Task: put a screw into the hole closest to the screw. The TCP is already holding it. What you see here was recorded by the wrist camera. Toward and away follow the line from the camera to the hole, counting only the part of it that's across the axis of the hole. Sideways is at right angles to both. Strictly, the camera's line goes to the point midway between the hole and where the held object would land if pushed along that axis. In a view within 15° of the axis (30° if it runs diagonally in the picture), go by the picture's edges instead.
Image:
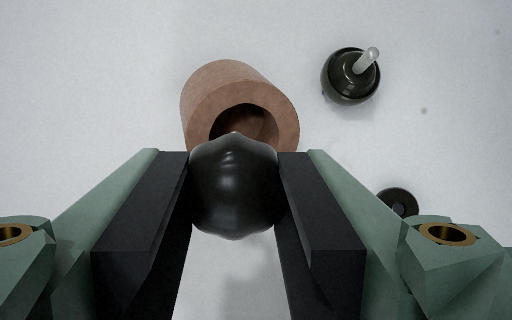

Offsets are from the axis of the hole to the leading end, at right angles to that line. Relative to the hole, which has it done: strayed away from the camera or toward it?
toward
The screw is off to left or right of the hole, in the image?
Left
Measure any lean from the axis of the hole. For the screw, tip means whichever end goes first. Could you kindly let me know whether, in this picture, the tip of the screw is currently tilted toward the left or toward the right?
The tip is tilted toward the right.
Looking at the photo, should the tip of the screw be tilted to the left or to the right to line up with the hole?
To the left.
